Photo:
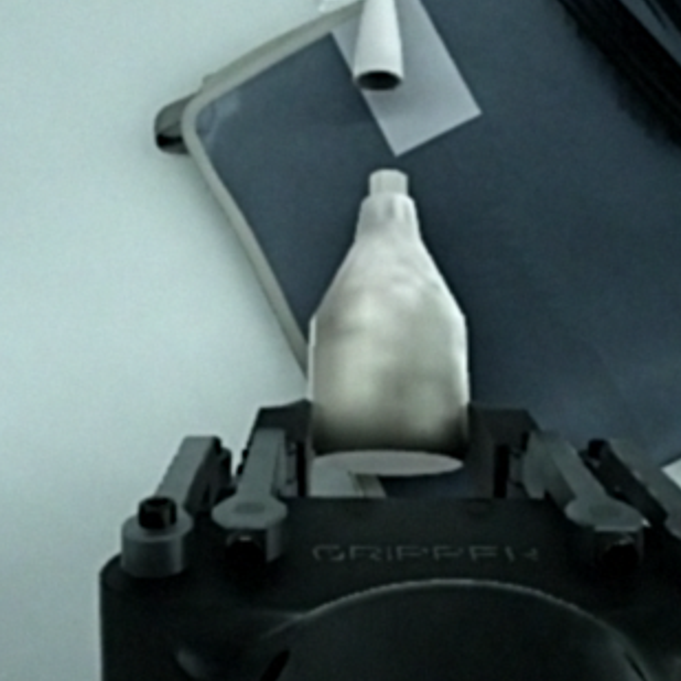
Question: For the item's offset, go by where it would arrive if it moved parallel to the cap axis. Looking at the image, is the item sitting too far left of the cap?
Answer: No
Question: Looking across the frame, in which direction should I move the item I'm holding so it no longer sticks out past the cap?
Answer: To the left.
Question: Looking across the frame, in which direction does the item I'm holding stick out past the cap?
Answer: To the right.
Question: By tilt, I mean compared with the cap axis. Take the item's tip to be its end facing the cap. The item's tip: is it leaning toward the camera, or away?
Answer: away
